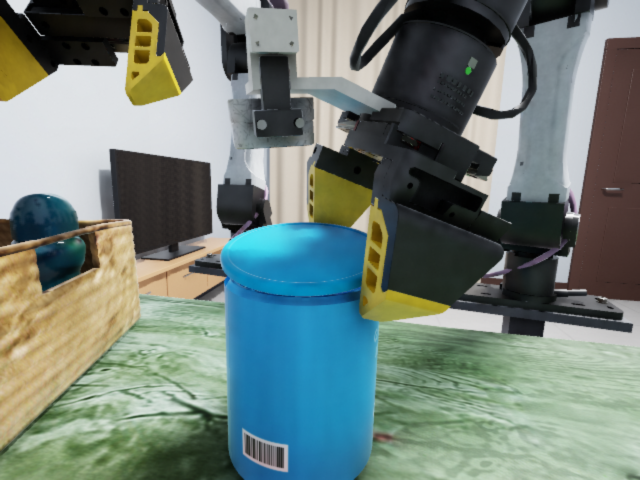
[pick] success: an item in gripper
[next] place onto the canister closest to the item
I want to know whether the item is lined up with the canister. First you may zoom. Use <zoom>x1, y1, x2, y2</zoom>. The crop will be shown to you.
<zoom>130, 70, 420, 360</zoom>
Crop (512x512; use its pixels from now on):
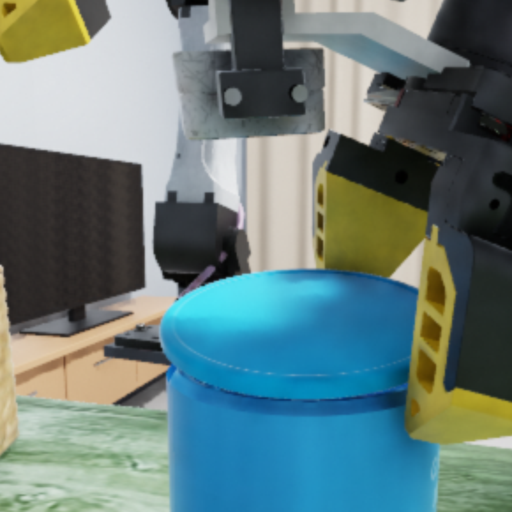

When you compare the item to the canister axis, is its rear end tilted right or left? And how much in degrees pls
left, 1°

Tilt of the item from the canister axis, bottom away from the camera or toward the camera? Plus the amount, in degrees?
away, 11°

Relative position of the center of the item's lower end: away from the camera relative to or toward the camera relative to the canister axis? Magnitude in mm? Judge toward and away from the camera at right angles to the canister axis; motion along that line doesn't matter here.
Hard to tell from this view: probably between 4.0 mm toward and 6.0 mm away. A closer look or another angle would help.
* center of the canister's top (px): [307, 358]
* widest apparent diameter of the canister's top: 257 px
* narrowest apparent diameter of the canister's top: 70 px
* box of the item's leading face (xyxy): [160, 279, 452, 400]
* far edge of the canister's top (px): [307, 330]
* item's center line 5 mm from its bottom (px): [308, 312]
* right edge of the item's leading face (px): [450, 325]
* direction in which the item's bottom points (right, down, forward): [-0.02, 0.93, 0.36]
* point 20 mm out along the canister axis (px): [308, 302]
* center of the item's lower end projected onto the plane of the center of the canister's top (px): [308, 357]
